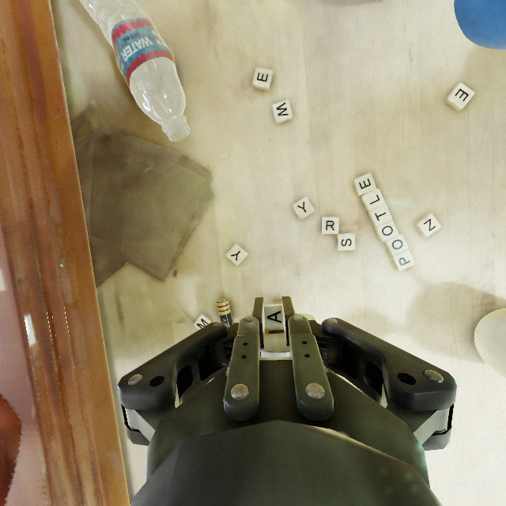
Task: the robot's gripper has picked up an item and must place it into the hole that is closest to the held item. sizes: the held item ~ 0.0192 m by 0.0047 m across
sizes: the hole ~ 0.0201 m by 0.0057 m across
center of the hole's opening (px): (281, 331)
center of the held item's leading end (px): (274, 328)
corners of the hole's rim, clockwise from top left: (268, 330), (293, 329), (293, 332), (268, 333)
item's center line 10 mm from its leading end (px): (273, 316)
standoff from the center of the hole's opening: 3.4 mm
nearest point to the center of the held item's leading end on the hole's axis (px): (280, 327)
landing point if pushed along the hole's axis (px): (274, 332)

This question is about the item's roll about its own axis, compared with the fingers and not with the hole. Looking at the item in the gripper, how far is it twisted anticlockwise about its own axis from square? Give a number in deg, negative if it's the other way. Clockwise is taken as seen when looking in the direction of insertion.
1

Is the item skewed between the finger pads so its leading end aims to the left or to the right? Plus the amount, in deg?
0 degrees

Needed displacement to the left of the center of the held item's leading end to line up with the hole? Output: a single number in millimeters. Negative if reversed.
-5.3

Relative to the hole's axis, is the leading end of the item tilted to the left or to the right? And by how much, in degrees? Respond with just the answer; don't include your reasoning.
3 degrees left
